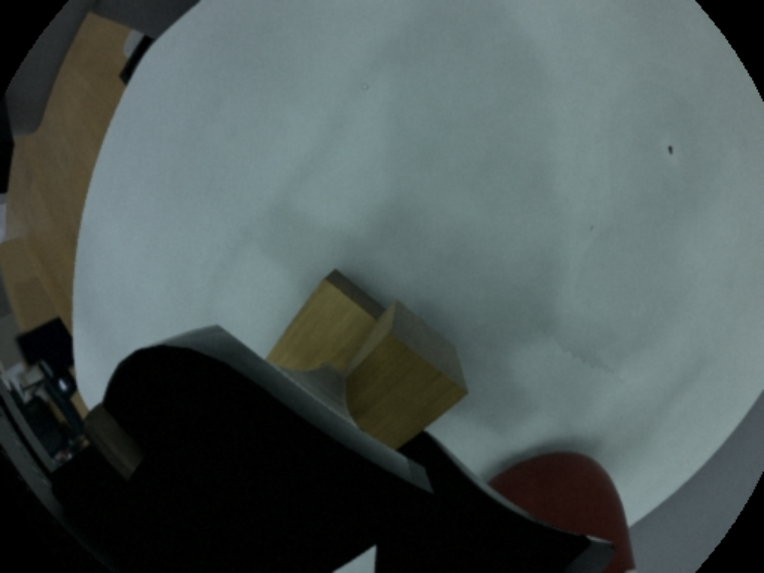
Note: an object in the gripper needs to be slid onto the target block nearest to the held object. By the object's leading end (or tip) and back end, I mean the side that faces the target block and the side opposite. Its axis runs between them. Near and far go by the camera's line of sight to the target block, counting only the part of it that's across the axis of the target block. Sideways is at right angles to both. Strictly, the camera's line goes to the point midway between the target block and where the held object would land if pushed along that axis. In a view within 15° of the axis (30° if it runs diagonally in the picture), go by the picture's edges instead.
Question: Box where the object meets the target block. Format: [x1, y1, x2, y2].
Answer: [160, 90, 610, 540]
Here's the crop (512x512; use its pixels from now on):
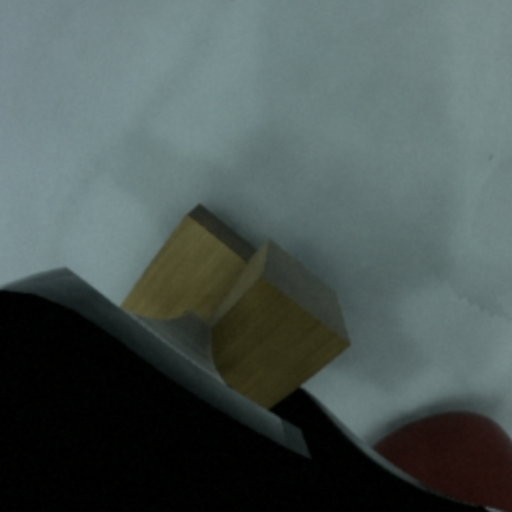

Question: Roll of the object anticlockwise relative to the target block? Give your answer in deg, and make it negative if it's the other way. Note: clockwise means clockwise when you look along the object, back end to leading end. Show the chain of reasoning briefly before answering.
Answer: Across its leading end, its midline runs from (211, 300) to (278, 349)
Matched to the target block, that would run from (211, 300) to (278, 349)
So it's rolled about 0°
=> 0

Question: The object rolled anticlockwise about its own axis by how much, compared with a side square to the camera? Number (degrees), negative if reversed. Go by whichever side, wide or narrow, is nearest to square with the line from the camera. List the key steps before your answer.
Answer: Across its leading end, its midline runs from (211, 300) to (278, 349)
Square to the camera, that would run from (204, 316) to (287, 334)
So it's rolled about 28° clockwise
=> -28

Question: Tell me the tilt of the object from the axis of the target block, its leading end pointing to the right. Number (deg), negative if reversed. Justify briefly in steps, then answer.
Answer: Leading end at (245, 326)
20 mm back along its center line: (237, 363)
If it were straight, that would be at (236, 364)
The difference has a component of 0.8 px to the right
At about 3.47 px/mm, that's 0.8 / 3.47 = 0.2 mm
Its back end leans asin(0.2 / 20) = 1° that way, so its leading end points to the left
=> -1

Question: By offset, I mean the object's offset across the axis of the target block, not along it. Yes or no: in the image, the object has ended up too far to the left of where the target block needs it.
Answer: No
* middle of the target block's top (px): (172, 300)
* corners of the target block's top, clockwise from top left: (186, 211), (258, 269), (164, 366), (107, 322)
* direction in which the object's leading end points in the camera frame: [0.10, -0.27, 0.96]

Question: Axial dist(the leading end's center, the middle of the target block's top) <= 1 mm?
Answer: yes
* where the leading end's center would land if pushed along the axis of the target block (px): (246, 324)
